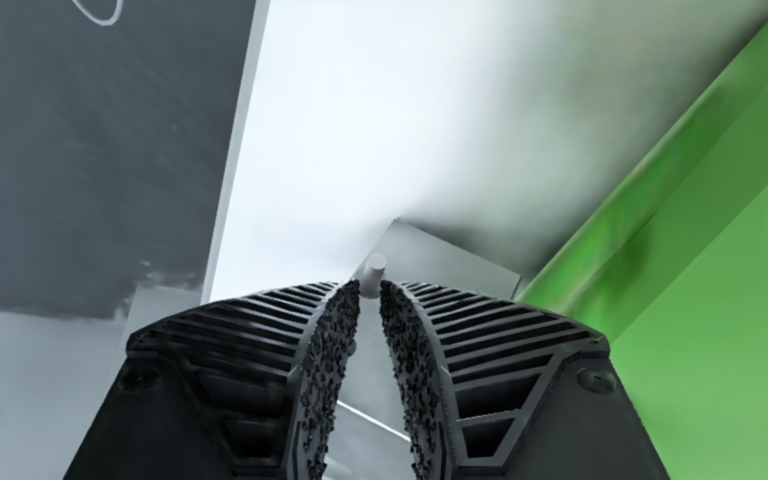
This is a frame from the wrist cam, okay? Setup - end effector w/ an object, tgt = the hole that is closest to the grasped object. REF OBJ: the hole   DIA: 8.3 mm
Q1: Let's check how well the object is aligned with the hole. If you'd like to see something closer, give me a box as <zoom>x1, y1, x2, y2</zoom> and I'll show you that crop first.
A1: <zoom>240, 190, 440, 390</zoom>
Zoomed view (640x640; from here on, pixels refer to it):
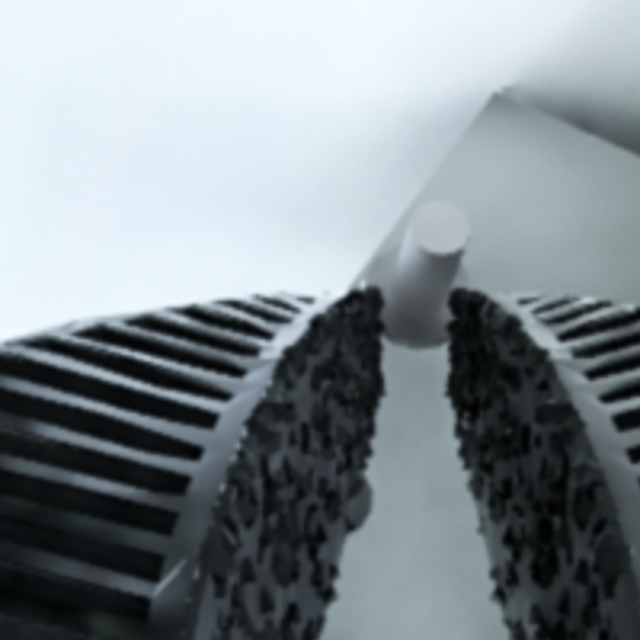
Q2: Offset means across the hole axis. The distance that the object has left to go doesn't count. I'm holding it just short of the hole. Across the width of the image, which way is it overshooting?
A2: To the right.
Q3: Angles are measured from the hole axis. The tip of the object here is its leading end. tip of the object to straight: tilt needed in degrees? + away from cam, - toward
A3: -14°
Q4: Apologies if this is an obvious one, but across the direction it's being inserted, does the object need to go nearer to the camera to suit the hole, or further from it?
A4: further
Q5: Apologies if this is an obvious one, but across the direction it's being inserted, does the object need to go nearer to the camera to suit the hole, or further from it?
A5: further
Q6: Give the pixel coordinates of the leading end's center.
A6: (414, 306)
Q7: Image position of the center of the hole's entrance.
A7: (319, 495)
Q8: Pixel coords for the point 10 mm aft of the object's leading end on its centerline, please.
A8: (437, 234)
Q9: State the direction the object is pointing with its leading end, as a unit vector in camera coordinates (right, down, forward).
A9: [-0.17, 0.51, 0.85]
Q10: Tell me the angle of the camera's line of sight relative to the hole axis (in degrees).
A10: 36 degrees
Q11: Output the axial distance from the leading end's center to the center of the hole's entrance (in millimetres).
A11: 25.6 mm
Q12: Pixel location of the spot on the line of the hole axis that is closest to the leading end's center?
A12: (363, 270)
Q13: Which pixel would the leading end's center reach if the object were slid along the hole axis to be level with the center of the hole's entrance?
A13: (364, 528)
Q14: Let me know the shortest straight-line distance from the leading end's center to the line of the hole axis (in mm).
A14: 4.4 mm
